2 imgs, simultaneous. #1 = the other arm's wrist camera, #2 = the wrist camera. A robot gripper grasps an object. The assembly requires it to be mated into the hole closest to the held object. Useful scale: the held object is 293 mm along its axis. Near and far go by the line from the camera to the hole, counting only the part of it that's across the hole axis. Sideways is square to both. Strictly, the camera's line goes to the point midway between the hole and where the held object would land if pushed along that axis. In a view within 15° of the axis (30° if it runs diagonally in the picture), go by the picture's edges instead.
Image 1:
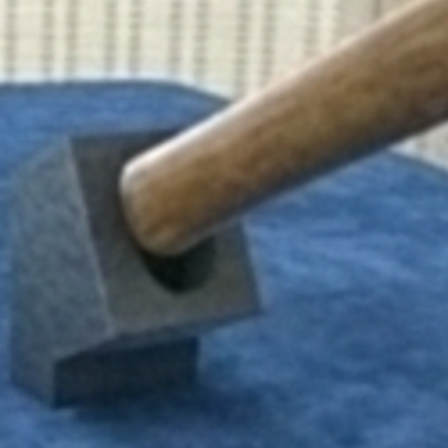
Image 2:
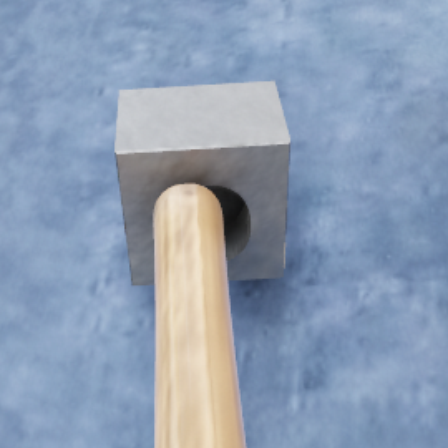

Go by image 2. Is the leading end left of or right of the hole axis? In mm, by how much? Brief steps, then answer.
Leading end at (188,216), hole at (209,226)
Gap along the axis ≈ 2.9 mm
Pushed straight in, it lands at (187,209)
Its miss has a component of 20.0 px left
Scale that way ≈ 3.31 px/mm
Offset = 20.0 / 3.31 = 6.0 mm
Answer: Left, 6.0 mm
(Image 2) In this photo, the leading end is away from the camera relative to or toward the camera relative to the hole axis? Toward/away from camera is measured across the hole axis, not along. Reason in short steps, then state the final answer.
Image 2: leading end at (188,216), hole at (209,226)
Image 1: leading end at (154,207), hole at (174,235)
Let g be the gap along the axis, d the offset away from image 2's camera, and s the offset to the right in image 2
s ≈ -6.1 mm
In image 2 it looks -3.6 mm out along the axis: 0.68 g + 0.74 d + 0.02 s = -3.6
In image 1 it looks -8.7 mm across the axis (down is positive): 0.97 d + 0.25 s = -8.7
Solving: g = 2.9 mm, d = -7.4 mm
Answer: Toward
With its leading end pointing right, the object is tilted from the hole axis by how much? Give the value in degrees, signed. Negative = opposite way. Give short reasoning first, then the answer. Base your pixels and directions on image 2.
Leading end at (188,216)
50 mm back along its center line: (195,353)
If it were straight, that would be at (196,355)
The difference has a component of 0.5 px left
At about 4.18 px/mm, that's 0.5 / 4.18 = 0.1 mm
Its rear end leans asin(0.1 / 50) = 0° that way
Answer: 0
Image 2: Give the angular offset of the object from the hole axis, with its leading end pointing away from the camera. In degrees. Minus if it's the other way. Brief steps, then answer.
If it were straight, the object would be seen about 42° from end-on
It's seen about 41° from end-on
Its rear end leans 42 - 41 = 1° toward the camera, so its leading end points away from the camera
Answer: 1
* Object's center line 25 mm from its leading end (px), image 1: (205,179)
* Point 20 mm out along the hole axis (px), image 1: (215,214)
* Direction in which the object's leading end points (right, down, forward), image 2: [-0.02, -0.57, 0.82]
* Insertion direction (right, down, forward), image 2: [-0.02, -0.58, 0.81]
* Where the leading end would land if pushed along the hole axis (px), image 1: (148,210)
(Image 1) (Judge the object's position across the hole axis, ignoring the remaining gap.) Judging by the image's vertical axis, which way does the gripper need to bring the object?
Down
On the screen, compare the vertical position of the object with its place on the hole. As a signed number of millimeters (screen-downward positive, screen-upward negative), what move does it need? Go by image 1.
+8.8 mm
